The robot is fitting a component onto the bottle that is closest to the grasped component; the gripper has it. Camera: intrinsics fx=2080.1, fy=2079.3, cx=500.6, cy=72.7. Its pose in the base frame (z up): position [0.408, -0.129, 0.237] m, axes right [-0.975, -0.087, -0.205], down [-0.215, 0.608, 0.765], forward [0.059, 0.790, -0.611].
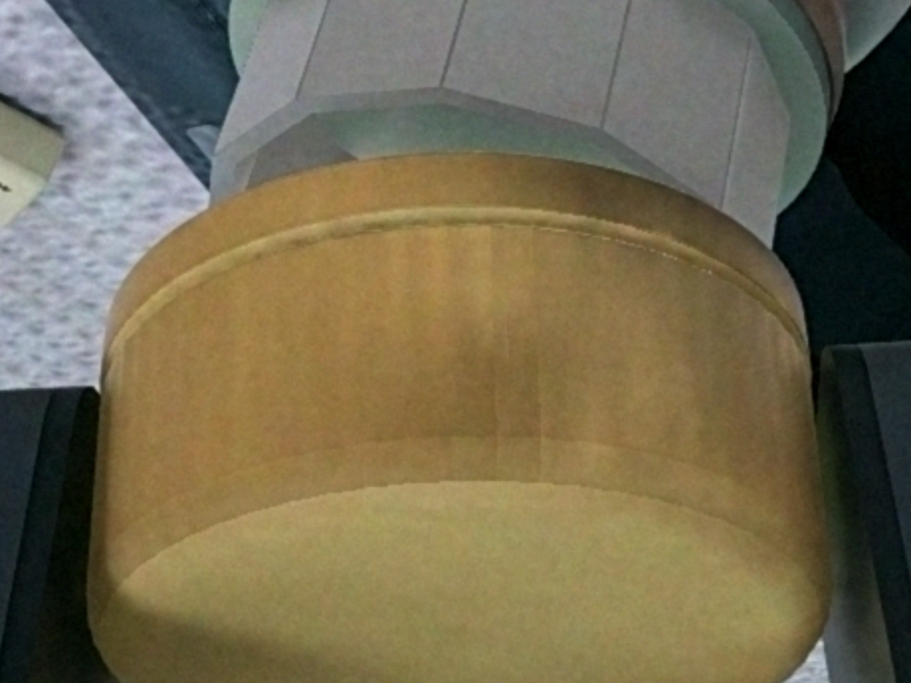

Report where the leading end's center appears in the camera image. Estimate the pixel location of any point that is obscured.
(456, 351)
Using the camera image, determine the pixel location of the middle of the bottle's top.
(476, 266)
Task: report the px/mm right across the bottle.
16.7
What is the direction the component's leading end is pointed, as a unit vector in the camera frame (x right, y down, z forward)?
[-0.03, -0.79, 0.61]
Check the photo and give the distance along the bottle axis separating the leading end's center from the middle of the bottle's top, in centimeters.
0.6 cm
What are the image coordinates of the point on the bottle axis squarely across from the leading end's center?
(452, 357)
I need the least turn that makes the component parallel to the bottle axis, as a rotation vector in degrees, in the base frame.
[-1, 14, 0]
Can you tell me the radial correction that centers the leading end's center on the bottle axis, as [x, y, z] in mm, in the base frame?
[0.2, 0.8, 0.0]
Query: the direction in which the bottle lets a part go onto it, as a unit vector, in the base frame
[0.00, 0.00, -1.00]
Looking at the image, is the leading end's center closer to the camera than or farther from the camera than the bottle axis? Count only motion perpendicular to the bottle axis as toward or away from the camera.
closer
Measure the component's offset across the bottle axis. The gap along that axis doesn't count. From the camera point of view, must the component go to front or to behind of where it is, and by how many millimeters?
To behind, 1 mm
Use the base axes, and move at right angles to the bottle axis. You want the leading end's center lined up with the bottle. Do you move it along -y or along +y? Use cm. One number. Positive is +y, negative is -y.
+0.1
